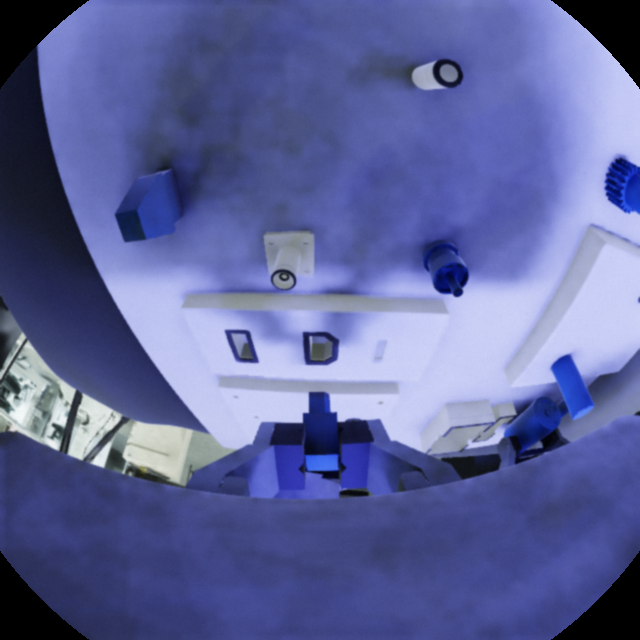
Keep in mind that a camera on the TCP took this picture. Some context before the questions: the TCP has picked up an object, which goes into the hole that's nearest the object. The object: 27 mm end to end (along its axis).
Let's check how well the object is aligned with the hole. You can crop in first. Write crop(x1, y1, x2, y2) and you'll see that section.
crop(210, 300, 410, 500)
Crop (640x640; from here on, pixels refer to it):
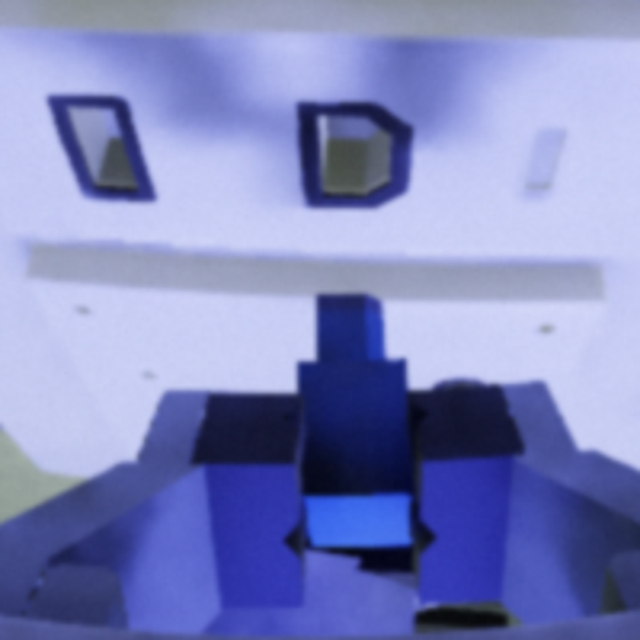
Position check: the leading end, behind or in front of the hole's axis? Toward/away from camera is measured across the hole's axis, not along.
behind
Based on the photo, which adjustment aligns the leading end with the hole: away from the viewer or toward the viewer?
toward
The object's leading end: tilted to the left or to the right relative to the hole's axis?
left
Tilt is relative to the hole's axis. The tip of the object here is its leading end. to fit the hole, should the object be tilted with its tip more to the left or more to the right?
right
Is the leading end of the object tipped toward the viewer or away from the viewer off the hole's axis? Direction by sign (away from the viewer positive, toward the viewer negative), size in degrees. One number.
2
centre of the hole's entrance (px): (355, 160)
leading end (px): (351, 326)
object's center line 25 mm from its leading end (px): (358, 509)
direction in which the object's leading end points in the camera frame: [-0.03, -0.68, 0.73]
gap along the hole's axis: 2.42 cm
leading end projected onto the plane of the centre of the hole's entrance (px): (358, 179)
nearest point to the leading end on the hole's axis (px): (347, 309)
